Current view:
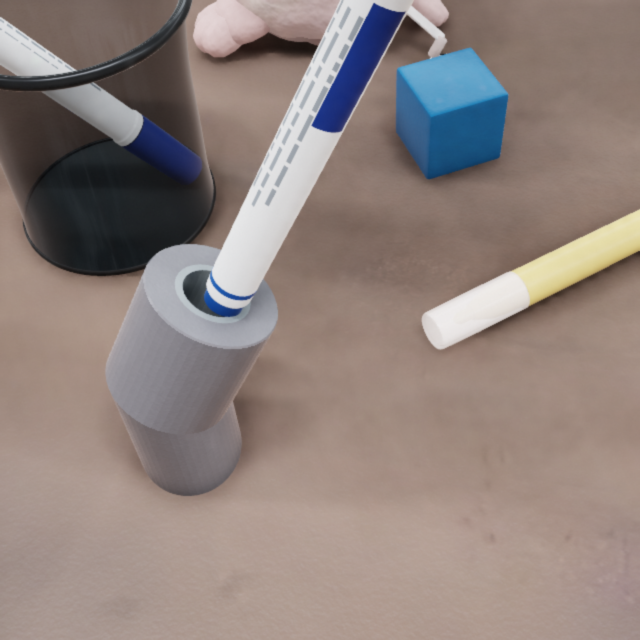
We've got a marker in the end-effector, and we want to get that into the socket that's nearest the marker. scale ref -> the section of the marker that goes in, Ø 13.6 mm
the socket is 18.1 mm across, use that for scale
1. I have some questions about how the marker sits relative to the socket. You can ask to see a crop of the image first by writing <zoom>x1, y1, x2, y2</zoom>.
<zoom>110, 160, 310, 360</zoom>
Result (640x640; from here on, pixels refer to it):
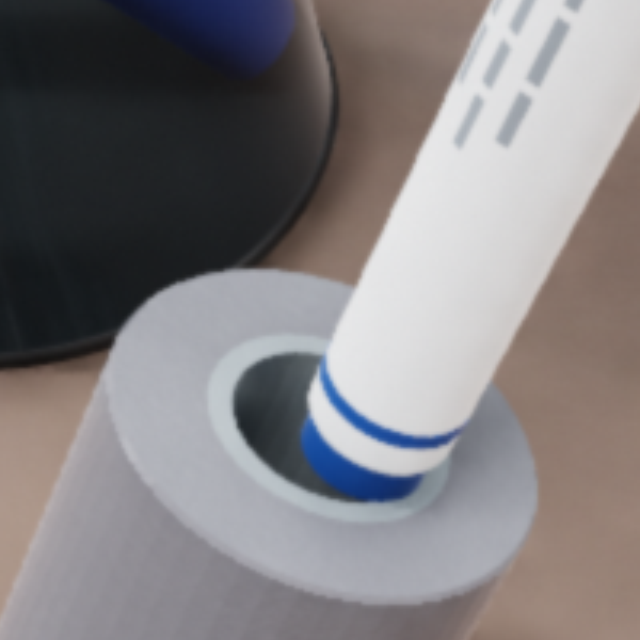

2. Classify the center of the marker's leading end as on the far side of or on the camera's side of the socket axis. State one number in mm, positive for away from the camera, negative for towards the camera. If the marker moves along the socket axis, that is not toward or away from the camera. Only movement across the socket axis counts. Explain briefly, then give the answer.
Leading end at (361, 456), socket at (330, 426)
Gap along the axis ≈ 0.2 mm
Pushed straight in, it lands at (360, 457)
Its miss has a component of 14.9 px towards the camera
Scale that way ≈ 7.43 px/mm
Offset = 14.9 / 7.43 = 2.0 mm
Answer: -2.0

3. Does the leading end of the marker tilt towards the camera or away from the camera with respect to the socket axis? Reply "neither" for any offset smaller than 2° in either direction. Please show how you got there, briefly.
If it were straight, the marker would be seen about 49° from end-on
It's seen about 48° from end-on
Its tail end leans 49 - 48 = 1° towards the camera, so its leading end points away from the camera
Answer: neither
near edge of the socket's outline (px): (298, 487)
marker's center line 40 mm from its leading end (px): (532, 119)
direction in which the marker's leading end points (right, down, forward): [-0.41, 0.65, 0.64]
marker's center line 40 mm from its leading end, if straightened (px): (534, 116)
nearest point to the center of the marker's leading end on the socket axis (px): (331, 424)
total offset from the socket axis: 4.1 mm
